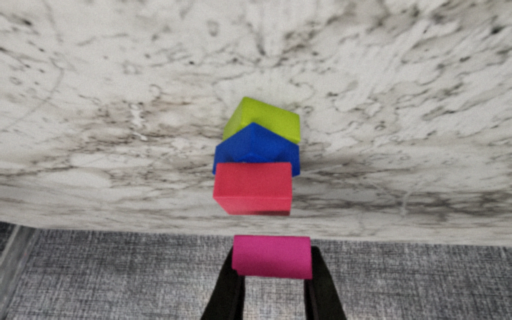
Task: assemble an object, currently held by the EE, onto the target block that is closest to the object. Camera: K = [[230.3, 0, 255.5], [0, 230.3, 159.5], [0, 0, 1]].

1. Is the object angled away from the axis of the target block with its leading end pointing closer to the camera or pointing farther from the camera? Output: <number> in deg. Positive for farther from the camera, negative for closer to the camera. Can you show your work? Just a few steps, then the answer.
If it were straight, the object would be seen about 83° from end-on
It's seen about 87° from end-on
Its rear end leans 87 - 83 = 4° farther from the camera, so its leading end points closer to the camera
Final answer: -4
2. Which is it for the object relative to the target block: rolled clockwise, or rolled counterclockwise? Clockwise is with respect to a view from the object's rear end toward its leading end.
counterclockwise
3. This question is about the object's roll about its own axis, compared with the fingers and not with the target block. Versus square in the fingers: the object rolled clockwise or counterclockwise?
counterclockwise
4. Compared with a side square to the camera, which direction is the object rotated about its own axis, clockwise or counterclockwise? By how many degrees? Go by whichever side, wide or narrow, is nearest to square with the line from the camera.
counterclockwise, 7 degrees
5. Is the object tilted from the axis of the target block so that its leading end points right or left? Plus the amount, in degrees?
0 degrees
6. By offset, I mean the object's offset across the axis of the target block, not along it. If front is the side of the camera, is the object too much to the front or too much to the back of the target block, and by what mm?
Too much to the back, 8.8 mm.
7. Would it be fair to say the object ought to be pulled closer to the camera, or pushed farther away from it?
pulled
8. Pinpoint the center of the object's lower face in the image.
(275, 237)
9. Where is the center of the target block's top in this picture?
(255, 208)
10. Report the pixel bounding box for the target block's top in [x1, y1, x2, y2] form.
[211, 198, 292, 216]
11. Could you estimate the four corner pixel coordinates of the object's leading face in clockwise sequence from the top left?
(233, 234), (310, 236), (309, 240), (250, 239)
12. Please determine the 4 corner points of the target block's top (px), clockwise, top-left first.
(211, 198), (292, 199), (290, 216), (227, 215)
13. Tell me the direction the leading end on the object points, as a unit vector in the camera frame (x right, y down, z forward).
[0.04, -0.93, 0.37]
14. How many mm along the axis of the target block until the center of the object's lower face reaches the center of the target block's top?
10.7 mm
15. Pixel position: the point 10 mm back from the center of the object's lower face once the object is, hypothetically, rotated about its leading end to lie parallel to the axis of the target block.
(275, 262)
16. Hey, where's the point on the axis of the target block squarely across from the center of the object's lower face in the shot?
(254, 234)
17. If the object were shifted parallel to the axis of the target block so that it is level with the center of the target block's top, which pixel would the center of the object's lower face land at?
(275, 213)
